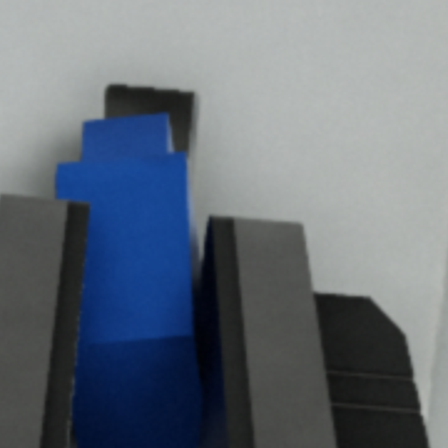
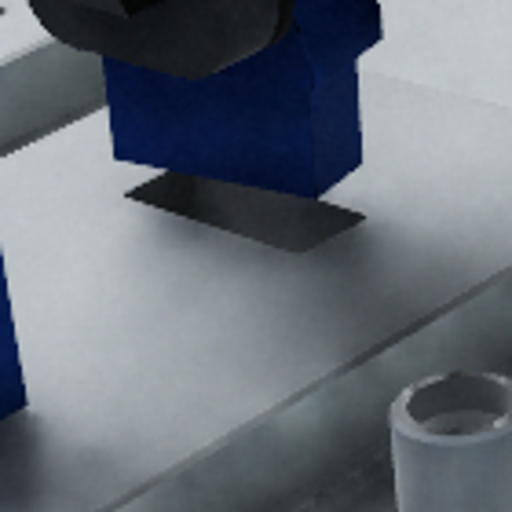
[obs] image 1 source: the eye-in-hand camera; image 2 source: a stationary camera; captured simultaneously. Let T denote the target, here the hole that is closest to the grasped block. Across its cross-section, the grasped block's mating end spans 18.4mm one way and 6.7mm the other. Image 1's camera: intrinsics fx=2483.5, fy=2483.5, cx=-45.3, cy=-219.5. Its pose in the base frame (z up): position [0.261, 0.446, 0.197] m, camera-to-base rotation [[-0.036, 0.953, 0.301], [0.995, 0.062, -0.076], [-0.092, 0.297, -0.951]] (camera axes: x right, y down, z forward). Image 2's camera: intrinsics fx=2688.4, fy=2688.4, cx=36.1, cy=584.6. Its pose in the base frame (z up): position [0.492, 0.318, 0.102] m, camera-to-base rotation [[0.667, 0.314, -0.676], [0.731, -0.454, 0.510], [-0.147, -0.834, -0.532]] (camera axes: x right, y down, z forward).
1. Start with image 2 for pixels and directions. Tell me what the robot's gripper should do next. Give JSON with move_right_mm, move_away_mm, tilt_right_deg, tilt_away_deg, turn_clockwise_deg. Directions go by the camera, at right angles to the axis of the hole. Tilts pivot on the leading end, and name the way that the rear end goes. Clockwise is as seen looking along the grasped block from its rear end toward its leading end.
{"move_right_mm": 0.1, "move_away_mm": 0.2, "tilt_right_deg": -1, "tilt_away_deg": 1, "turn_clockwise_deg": 10}
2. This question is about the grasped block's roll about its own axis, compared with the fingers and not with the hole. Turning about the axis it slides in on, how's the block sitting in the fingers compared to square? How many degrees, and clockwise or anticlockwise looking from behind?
12 degrees anticlockwise
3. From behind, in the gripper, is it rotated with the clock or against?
against
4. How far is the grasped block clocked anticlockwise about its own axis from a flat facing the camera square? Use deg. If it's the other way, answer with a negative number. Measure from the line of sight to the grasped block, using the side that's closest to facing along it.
-36
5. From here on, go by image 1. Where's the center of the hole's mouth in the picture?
[143, 198]
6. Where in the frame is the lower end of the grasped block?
[140, 220]
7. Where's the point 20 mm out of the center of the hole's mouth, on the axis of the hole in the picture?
[138, 323]
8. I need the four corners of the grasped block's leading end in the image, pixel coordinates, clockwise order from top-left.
[83, 121], [168, 112], [195, 318], [113, 325]
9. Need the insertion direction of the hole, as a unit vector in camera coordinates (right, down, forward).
[0.09, -0.30, 0.95]
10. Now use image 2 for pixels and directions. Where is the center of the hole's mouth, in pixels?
[242, 203]
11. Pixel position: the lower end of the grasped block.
[236, 161]
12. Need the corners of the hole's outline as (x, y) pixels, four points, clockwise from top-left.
[121, 195], [188, 159], [369, 212], [301, 251]
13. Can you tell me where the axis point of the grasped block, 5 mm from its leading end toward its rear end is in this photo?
[231, 100]
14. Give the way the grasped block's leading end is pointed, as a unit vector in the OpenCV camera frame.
[0.12, 0.83, 0.54]
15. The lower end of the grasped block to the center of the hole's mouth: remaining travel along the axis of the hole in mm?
3.7 mm
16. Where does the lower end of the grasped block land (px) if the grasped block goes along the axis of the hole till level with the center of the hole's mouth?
[241, 205]
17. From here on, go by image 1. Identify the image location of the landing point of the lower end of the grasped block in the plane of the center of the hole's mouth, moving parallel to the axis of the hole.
[141, 199]
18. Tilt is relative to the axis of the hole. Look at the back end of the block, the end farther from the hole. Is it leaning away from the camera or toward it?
Away
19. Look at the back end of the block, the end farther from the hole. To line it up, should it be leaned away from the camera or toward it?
Toward it
